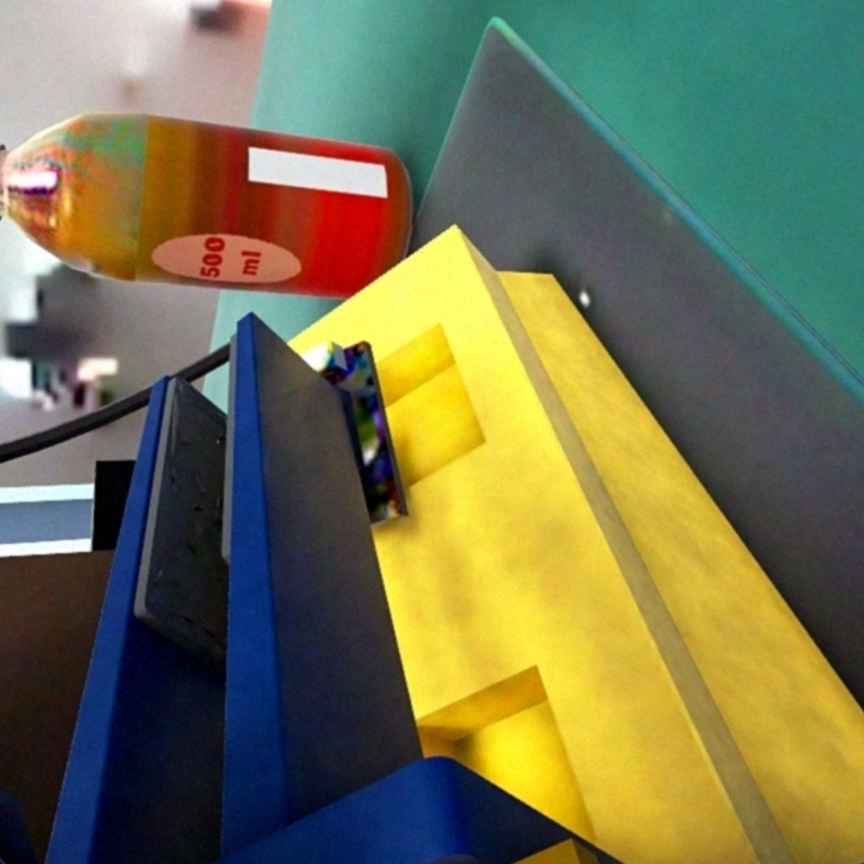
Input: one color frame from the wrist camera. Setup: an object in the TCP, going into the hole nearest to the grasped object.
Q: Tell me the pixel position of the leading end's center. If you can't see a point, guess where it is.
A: x=313, y=452
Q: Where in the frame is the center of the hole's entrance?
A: x=394, y=417
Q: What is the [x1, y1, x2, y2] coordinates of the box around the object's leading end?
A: [235, 343, 408, 563]
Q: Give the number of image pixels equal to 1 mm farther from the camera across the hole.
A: 3.0
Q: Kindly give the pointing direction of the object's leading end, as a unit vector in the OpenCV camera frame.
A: [0.51, 0.33, 0.79]
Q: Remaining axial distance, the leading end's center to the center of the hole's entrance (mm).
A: 17.7 mm
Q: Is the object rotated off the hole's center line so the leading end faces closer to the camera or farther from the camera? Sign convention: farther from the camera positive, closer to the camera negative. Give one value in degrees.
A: 17
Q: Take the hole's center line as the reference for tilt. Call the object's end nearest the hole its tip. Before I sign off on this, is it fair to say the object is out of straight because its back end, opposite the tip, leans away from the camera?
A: No
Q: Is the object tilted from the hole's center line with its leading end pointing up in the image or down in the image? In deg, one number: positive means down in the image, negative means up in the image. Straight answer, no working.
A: -8
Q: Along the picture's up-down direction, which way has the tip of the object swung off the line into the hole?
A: Upward
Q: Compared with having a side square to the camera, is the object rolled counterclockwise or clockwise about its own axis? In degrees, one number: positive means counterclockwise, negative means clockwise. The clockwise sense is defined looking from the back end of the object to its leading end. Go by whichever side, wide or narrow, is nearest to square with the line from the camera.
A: 32
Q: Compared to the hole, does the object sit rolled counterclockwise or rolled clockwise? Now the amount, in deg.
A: 11° clockwise
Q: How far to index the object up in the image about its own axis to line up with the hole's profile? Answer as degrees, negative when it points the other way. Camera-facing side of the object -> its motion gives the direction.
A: 11
